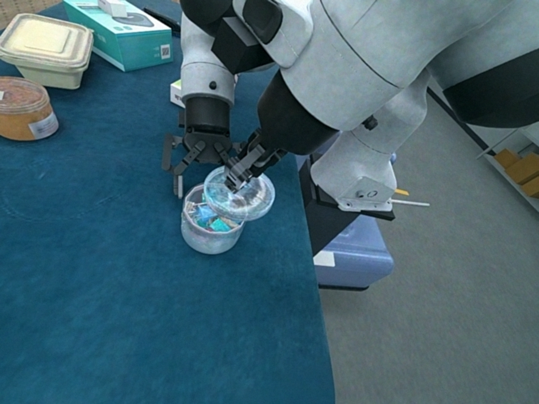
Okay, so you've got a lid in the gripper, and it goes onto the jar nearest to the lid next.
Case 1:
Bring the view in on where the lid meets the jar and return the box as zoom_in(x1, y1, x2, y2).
zoom_in(180, 100, 340, 260)
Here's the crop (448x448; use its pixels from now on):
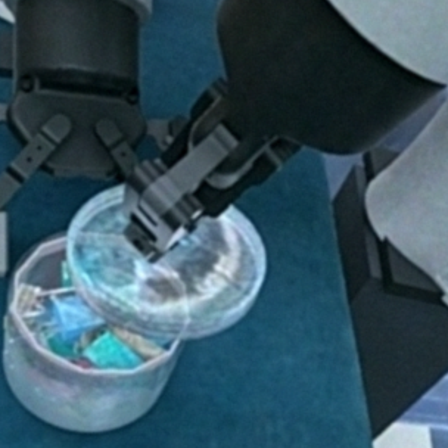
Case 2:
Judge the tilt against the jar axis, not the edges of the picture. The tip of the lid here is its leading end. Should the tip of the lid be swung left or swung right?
It should be swung left.
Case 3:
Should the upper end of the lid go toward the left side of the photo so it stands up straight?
No
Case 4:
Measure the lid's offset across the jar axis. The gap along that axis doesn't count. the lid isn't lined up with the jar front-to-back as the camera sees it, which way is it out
back, away from the camera
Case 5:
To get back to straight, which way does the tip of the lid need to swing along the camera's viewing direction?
Away from the camera
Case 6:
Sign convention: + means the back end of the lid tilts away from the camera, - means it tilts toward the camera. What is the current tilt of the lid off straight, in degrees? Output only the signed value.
+2
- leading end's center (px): (166, 262)
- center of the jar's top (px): (105, 297)
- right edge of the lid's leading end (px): (260, 283)
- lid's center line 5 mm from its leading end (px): (167, 255)
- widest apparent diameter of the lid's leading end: 196 px
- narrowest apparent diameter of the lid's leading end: 141 px
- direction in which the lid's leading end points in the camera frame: [-0.22, 0.65, 0.73]
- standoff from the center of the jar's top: 26 mm
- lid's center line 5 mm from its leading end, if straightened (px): (168, 256)
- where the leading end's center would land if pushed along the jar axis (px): (156, 291)
